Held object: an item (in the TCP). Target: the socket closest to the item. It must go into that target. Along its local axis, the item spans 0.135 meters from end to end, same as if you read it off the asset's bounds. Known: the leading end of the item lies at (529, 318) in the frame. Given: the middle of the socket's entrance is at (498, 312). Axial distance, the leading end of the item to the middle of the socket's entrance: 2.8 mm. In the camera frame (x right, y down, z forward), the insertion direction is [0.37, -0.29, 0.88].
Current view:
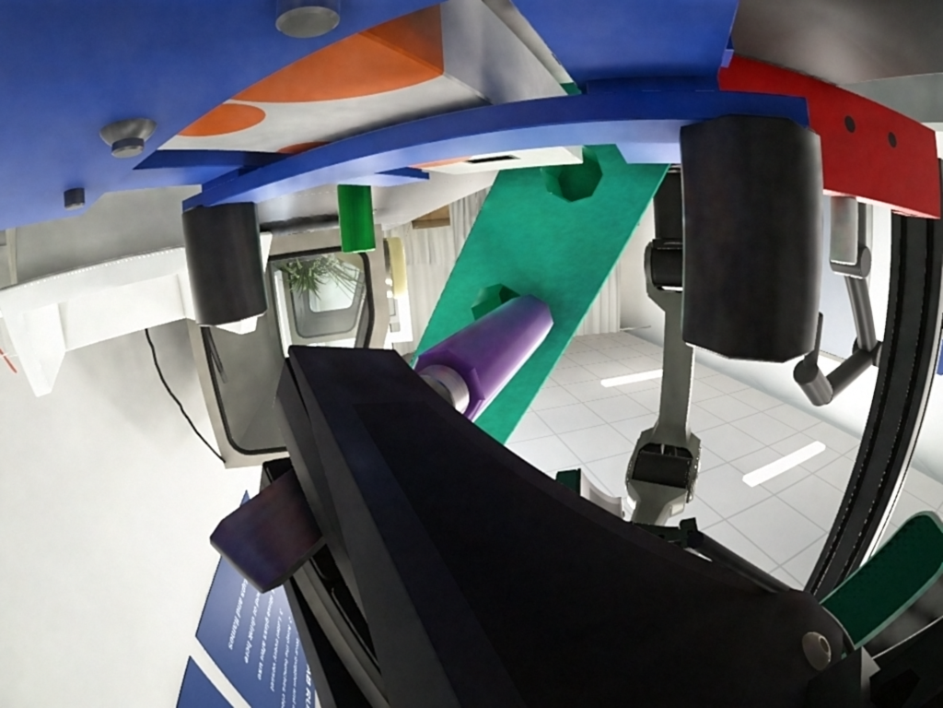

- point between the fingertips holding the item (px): (318, 428)
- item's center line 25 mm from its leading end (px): (509, 334)
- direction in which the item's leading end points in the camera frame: [0.38, -0.29, 0.88]
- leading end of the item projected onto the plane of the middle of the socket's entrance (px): (530, 316)

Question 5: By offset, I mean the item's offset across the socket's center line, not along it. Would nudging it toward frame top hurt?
No

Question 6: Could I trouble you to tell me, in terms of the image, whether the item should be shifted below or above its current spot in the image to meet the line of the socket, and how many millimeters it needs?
Above, 0.7 mm

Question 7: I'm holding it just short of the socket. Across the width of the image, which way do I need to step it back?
To the left.

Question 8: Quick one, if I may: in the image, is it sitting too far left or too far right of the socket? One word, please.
right

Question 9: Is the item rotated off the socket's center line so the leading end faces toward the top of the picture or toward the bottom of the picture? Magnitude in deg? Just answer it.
0 degrees
